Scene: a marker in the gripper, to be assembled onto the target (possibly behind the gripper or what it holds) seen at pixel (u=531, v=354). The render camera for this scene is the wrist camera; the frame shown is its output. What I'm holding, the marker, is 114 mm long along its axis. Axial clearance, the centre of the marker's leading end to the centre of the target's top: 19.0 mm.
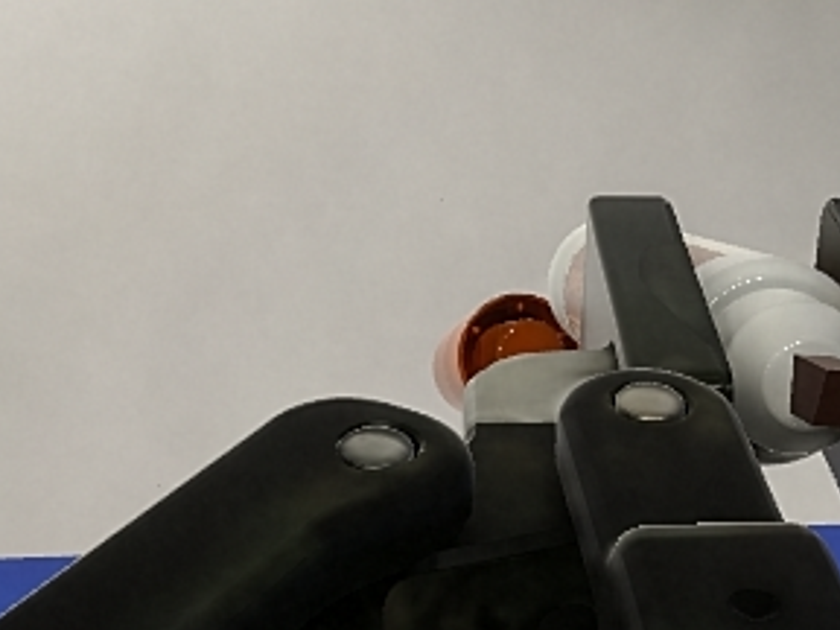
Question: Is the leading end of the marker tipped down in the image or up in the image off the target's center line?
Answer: Up
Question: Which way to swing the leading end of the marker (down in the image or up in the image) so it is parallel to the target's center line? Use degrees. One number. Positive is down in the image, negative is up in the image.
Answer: 7
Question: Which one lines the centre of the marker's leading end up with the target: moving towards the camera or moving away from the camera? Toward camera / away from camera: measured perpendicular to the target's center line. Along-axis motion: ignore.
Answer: Towards
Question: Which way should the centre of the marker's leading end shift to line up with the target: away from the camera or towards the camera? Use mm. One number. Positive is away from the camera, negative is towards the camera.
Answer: -8
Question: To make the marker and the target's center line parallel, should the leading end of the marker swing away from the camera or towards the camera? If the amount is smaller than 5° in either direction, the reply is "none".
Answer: Towards
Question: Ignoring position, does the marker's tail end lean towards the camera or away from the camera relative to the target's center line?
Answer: Towards
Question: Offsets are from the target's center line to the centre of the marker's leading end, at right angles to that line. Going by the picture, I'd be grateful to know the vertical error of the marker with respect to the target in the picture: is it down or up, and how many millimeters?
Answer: Up, 6 mm
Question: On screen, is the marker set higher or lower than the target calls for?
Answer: higher
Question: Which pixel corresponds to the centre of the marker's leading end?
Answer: (614,284)
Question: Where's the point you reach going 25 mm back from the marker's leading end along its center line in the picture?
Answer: (645,300)
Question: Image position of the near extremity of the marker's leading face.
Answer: (549,302)
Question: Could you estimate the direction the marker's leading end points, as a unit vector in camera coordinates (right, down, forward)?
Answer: [-0.06, -0.09, 0.99]
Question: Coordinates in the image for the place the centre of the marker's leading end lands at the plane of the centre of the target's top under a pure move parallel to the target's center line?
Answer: (572,298)
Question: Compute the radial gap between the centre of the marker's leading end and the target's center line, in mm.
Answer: 10
